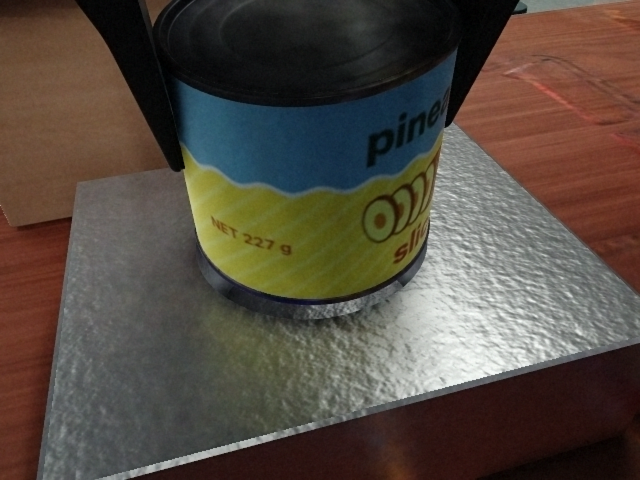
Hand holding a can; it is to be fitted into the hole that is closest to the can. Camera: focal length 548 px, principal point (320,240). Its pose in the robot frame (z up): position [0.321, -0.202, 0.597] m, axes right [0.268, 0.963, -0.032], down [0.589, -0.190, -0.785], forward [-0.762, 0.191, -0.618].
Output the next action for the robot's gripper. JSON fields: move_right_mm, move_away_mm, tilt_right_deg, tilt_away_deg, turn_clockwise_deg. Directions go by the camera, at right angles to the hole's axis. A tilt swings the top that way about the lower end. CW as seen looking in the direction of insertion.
{"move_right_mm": -0.5, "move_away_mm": -0.1, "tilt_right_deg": -1, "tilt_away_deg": 6, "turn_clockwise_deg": 0}
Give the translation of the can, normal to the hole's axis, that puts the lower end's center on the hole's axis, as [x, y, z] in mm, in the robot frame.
[0.0, -0.5, 0.0]
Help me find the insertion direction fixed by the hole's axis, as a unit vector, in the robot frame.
[0.00, 0.00, -1.00]
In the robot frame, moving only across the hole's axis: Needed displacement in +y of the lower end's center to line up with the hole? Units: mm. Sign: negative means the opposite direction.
-0.5
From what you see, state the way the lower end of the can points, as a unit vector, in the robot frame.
[-0.11, 0.00, -0.99]
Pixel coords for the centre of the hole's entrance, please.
(311,234)
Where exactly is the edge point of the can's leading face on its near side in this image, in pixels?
(316,306)
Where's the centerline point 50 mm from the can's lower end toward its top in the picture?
(309,40)
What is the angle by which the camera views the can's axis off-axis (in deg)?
48.4 deg
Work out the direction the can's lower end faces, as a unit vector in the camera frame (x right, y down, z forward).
[0.00, 0.72, 0.70]
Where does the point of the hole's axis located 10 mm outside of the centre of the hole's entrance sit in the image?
(310,206)
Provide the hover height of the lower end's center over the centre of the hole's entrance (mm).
6.9 mm
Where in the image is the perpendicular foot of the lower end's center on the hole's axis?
(310,215)
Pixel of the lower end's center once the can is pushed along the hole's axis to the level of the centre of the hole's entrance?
(313,234)
